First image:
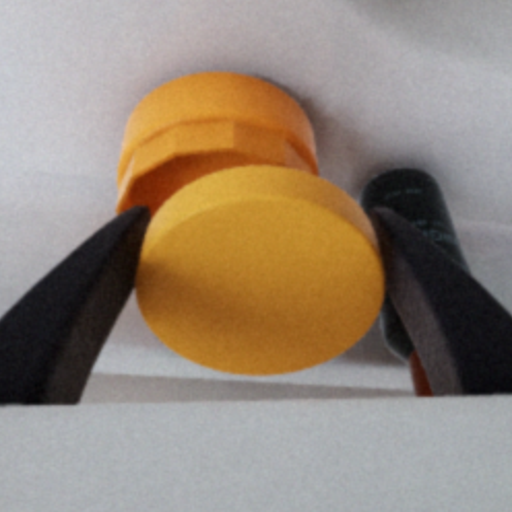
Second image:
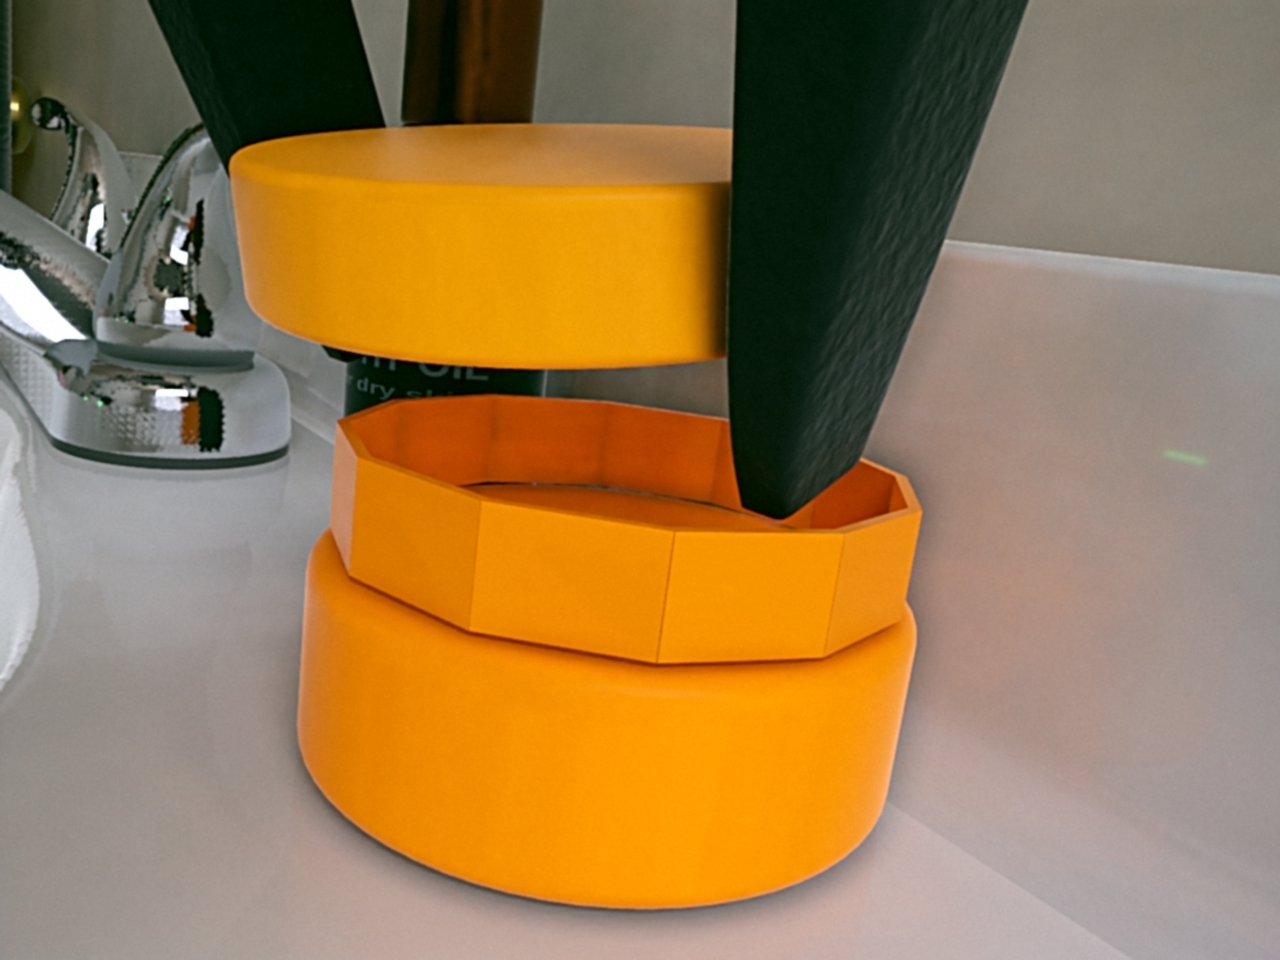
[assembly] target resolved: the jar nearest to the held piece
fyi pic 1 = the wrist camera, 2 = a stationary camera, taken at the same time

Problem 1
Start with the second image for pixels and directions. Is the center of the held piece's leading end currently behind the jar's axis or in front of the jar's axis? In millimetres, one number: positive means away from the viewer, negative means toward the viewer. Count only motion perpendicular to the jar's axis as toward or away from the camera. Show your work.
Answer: The second image: leading end at [568, 285], jar at [632, 449]
The first image: leading end at [260, 260], jar at [218, 220]
Let g be the gap along the axis, d the offset away from the second image's camera, and s the offset to the right in the second image
s ≈ -9.9 mm
In the second image it looks 18.6 mm out along the axis: 0.98 g + 0.2 d + 0.01 s = 18.6
In the first image it looks 13.8 mm across the axis (right is positive): 0.75 d - 0.67 s = 13.8
Solving: g = 17.1 mm, d = 9.6 mm
=> 9.6
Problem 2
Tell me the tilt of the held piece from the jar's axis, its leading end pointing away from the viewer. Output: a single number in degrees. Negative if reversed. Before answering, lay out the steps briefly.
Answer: If it were straight, the held piece would be seen about 87° from end-on
It's seen about 78° from end-on
Its tail end leans 87 - 78 = 9° toward the viewer, so its leading end points away from the viewer
=> 9
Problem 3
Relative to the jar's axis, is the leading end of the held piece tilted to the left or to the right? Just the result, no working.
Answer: right
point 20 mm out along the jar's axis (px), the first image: [216, 269]
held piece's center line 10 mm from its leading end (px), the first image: [261, 283]
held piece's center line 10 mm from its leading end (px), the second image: [567, 201]
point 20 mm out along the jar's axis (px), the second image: [654, 275]
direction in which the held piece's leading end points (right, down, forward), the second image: [-0.01, 0.93, 0.38]
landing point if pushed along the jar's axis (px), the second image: [552, 423]
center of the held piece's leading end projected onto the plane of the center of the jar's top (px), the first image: [259, 219]
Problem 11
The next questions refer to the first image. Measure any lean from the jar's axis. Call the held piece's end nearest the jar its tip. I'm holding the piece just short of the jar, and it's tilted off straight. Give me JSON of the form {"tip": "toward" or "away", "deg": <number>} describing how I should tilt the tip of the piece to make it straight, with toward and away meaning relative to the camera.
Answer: {"tip": "toward", "deg": 11}
